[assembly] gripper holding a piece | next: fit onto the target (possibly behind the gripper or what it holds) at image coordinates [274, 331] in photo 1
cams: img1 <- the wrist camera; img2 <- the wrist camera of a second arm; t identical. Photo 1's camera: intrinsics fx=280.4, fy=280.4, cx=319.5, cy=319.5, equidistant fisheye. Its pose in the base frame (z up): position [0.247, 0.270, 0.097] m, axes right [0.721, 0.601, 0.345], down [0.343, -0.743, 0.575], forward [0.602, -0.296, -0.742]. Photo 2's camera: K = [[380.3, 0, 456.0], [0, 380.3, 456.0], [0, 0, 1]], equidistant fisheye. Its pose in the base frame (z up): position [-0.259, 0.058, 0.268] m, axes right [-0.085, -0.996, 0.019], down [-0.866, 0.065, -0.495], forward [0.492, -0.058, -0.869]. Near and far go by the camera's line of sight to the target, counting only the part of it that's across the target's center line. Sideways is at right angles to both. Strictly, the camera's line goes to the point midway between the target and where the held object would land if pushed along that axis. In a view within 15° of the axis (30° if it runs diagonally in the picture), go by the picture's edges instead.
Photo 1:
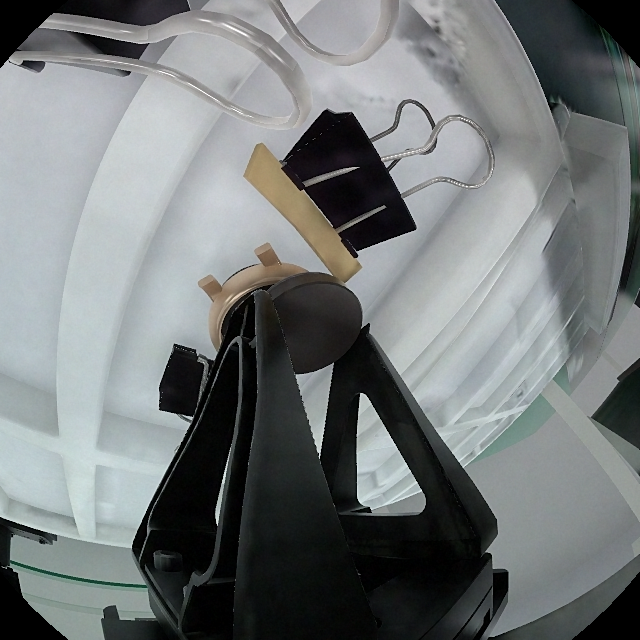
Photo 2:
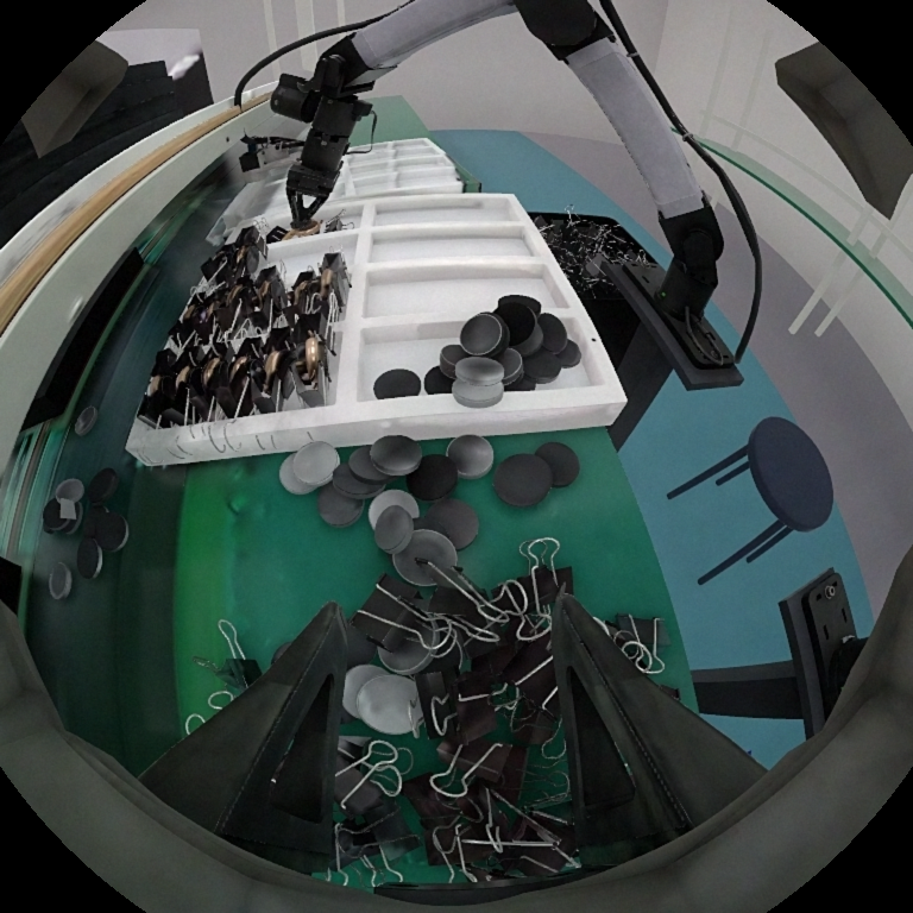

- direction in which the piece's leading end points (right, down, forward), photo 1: [-0.35, -0.58, 0.74]
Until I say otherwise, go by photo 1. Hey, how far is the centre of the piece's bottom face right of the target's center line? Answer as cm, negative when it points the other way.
0.97
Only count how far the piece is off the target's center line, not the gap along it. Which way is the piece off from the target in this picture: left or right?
right
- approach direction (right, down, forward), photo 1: [-0.35, -0.58, 0.74]
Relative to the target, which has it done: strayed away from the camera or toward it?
toward
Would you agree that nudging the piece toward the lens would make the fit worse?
Yes
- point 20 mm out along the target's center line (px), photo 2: (304, 214)
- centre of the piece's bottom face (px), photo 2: (301, 224)
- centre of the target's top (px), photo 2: (306, 226)
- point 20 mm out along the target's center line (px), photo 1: (292, 377)
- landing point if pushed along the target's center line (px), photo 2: (302, 225)
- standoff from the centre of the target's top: 0.20 cm
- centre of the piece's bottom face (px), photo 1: (303, 320)
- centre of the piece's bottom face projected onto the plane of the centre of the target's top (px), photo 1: (301, 316)
